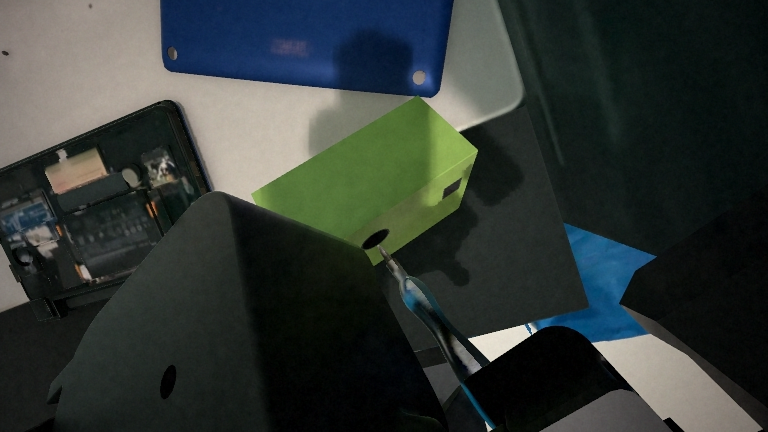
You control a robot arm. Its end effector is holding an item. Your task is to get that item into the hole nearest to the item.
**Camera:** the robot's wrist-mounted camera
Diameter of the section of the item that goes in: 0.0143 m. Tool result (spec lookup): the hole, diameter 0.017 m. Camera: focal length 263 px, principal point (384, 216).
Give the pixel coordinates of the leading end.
(377, 245)
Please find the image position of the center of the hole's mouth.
(375, 239)
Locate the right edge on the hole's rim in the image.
(387, 231)
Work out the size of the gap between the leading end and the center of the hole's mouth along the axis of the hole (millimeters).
4.1
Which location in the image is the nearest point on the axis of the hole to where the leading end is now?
(379, 245)
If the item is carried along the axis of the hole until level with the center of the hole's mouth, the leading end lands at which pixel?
(373, 239)
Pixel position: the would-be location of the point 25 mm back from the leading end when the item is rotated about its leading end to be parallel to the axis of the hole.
(404, 283)
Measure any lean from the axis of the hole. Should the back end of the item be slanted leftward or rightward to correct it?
It should be slanted leftward.
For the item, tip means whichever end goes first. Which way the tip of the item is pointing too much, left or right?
It points too much to the left.
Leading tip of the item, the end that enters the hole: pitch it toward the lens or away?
Away
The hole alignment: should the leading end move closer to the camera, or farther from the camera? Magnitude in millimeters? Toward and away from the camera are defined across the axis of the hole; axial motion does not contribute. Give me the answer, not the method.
2.0 mm farther
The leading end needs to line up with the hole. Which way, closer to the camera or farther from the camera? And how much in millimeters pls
2.0 mm farther
